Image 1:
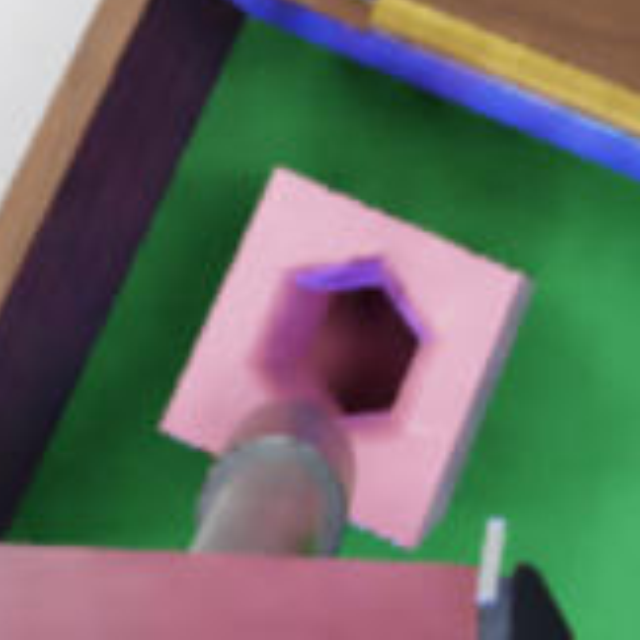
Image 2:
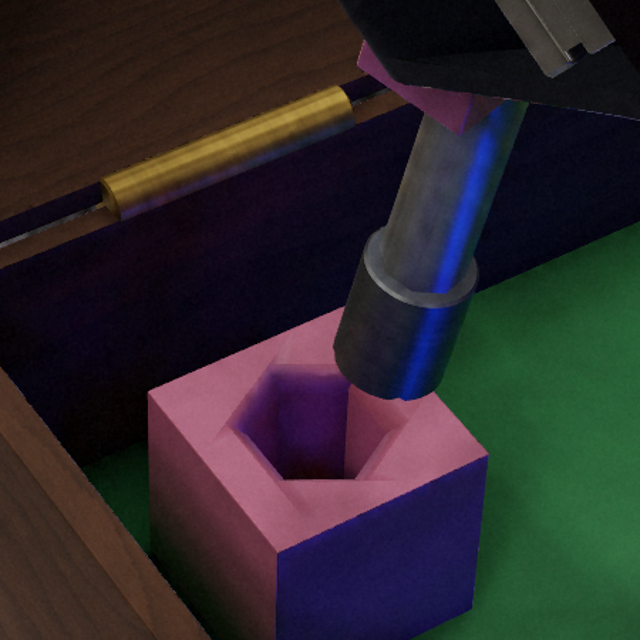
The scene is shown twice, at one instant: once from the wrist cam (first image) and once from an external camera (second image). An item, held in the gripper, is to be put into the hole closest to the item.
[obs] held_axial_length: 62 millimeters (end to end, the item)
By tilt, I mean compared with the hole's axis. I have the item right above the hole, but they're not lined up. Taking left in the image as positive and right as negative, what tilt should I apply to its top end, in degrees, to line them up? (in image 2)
11°
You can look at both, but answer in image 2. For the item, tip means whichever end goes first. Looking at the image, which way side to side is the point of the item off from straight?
Left
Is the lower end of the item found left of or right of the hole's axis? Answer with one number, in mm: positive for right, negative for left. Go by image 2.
6.8
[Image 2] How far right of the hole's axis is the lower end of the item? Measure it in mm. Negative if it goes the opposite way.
6.8
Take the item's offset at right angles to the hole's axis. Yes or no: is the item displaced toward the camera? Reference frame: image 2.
Yes
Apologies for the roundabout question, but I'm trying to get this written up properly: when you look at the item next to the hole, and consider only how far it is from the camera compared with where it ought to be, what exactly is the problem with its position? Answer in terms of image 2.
It's too close to the camera
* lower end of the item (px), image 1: (287, 469)
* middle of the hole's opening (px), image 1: (341, 352)
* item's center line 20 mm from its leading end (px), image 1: (262, 538)
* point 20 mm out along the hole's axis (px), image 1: (304, 355)
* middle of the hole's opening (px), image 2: (317, 421)
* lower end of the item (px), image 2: (388, 359)
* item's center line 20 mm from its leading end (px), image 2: (437, 218)
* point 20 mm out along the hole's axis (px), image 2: (324, 286)
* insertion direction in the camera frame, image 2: [-0.05, 0.68, 0.73]
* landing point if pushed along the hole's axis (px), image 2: (380, 469)
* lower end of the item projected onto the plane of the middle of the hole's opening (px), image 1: (320, 456)
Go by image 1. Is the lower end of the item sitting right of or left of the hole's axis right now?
left
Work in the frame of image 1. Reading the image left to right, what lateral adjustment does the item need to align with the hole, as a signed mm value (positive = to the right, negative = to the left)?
+1.7 mm
